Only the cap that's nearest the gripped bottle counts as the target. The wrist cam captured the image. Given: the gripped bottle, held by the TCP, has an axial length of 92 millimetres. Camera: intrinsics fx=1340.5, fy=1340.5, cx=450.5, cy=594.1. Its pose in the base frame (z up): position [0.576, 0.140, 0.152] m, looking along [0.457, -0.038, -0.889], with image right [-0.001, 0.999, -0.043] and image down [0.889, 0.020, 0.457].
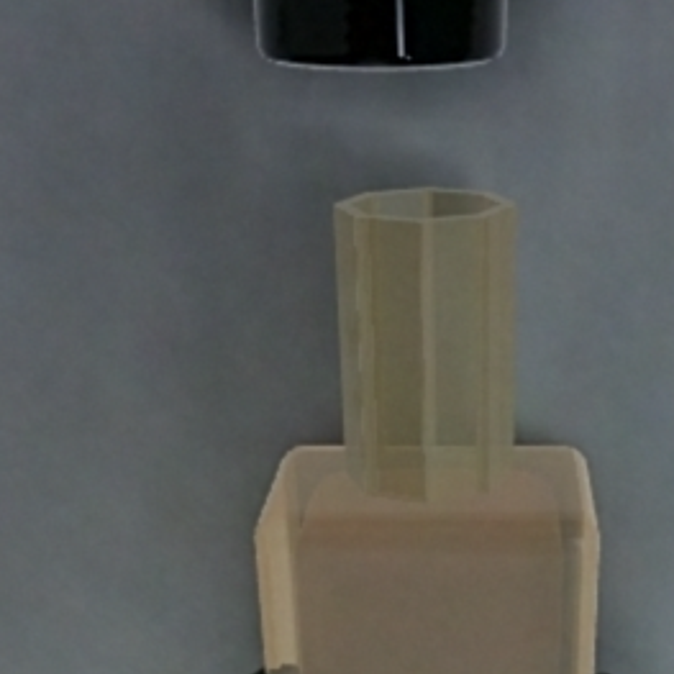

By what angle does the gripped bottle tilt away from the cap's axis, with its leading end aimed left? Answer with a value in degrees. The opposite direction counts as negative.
1
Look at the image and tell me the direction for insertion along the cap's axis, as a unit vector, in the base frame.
[-1.00, 0.00, 0.00]
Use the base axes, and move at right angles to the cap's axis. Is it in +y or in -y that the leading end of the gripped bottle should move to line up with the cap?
-y
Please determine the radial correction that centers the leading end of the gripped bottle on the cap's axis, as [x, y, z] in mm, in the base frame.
[0.0, -3.6, 0.6]
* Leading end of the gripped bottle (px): (424, 203)
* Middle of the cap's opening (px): (382, 58)
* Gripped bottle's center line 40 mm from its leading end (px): (431, 593)
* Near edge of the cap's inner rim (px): (380, 69)
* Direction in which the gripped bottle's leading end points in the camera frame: [-0.01, -0.89, -0.45]
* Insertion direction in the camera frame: [0.00, -0.89, -0.46]
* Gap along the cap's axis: 12.5 mm
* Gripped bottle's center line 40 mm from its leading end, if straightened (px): (428, 591)
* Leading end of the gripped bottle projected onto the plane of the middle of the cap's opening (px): (423, 57)
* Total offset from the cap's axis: 3.7 mm
